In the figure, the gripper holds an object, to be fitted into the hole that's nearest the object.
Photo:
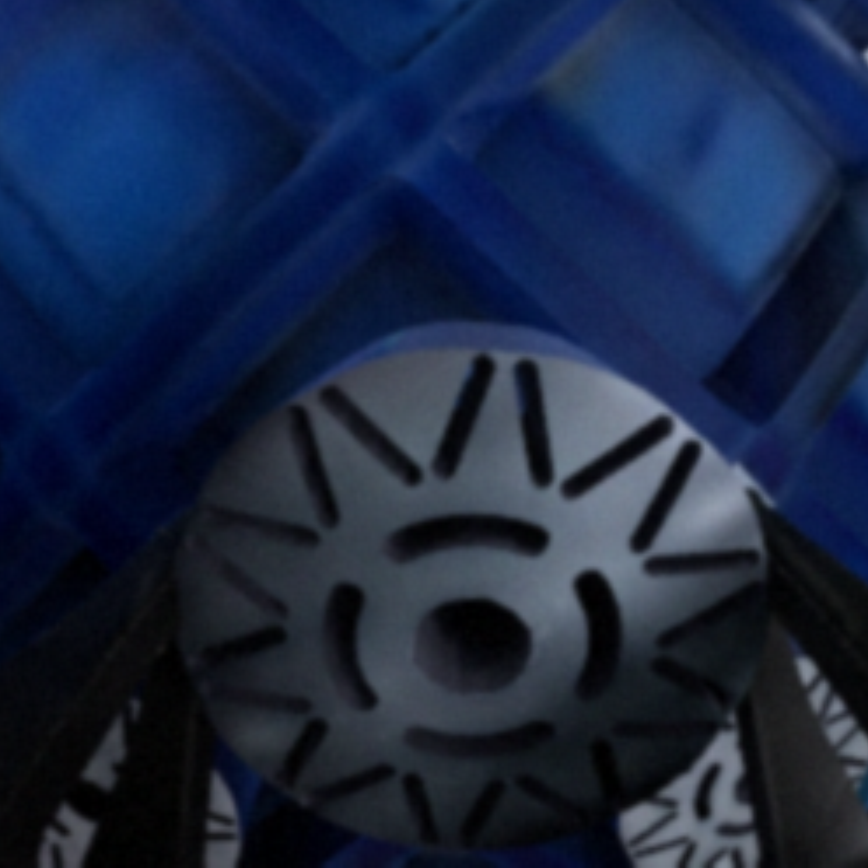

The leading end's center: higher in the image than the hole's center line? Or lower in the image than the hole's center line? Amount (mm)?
0.7 mm lower

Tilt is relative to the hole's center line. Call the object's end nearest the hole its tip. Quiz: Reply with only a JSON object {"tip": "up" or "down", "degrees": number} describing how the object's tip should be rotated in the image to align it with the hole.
{"tip": "down", "degrees": 7}

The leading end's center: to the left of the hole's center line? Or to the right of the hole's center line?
Right

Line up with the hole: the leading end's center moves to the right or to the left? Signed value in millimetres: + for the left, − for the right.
+9.7
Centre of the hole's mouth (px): (407, 494)
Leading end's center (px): (470, 531)
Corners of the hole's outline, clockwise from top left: (391, 161), (722, 476), (429, 776), (83, 471)

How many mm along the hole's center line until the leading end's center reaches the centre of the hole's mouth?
Can't tell exactly when looking along the axis: probably 29 to 46 mm. A look from the side would help.
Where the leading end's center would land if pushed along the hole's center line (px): (452, 496)
